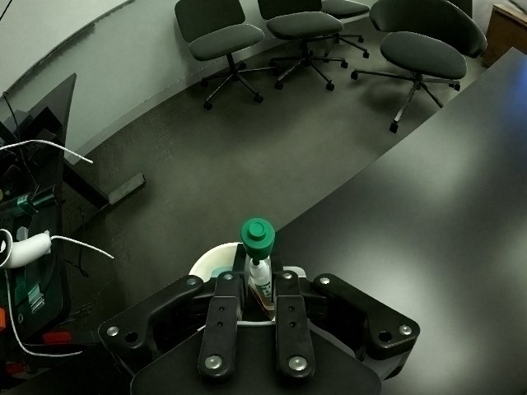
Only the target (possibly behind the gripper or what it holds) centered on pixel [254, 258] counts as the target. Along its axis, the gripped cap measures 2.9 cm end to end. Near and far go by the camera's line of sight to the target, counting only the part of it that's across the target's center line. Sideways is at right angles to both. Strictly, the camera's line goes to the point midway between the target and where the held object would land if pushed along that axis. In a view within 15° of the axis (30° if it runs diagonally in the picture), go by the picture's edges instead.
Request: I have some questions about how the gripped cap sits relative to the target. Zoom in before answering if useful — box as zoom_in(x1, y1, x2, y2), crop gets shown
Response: zoom_in(220, 200, 320, 300)
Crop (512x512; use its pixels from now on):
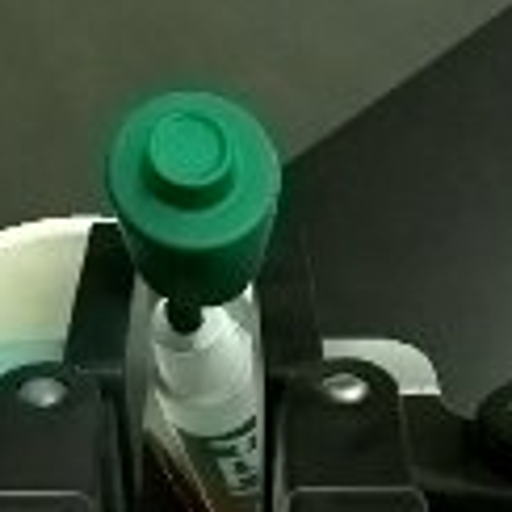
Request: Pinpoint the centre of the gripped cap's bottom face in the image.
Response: (196, 246)
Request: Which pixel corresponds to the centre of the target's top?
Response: (178, 299)
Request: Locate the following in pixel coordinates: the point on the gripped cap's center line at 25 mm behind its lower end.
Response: (190, 155)
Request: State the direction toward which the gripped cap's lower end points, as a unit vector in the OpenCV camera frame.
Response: [0.01, 0.56, 0.83]
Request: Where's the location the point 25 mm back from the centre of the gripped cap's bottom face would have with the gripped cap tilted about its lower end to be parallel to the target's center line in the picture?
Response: (149, 160)
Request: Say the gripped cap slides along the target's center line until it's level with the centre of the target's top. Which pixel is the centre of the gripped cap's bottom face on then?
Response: (234, 315)
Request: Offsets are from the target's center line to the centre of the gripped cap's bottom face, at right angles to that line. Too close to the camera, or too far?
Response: Too close.
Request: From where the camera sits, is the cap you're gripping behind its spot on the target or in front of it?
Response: In front
